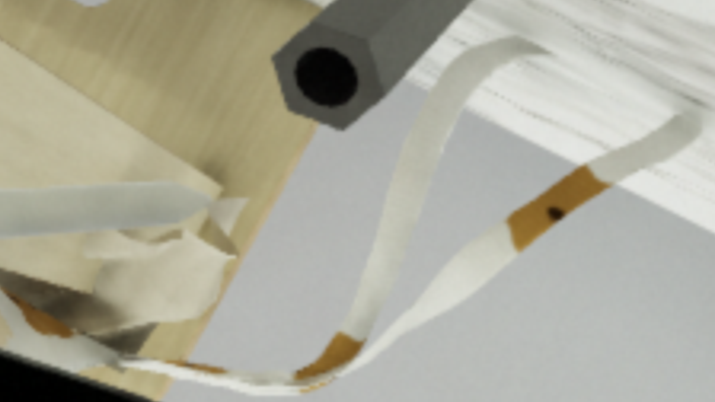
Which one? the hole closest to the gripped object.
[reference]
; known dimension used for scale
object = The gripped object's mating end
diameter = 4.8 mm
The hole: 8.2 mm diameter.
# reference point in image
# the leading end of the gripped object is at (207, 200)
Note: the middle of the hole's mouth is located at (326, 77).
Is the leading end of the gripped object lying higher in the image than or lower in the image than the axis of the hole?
Lower

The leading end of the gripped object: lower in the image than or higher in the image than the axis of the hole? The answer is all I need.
Lower

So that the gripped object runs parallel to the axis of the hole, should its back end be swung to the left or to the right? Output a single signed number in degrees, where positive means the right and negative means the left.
11

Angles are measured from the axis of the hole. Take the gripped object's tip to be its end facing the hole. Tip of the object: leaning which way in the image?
Right

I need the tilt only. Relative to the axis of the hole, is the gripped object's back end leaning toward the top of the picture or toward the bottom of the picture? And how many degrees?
Up, 18°

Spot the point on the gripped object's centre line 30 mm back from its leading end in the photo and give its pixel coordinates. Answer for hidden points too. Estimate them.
(52, 210)

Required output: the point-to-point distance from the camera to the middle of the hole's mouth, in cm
22.8 cm

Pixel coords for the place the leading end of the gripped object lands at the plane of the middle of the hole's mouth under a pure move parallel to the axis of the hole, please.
(310, 97)

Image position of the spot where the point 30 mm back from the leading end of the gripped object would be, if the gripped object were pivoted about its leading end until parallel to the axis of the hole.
(90, 316)

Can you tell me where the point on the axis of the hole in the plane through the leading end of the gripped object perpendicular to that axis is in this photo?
(224, 177)
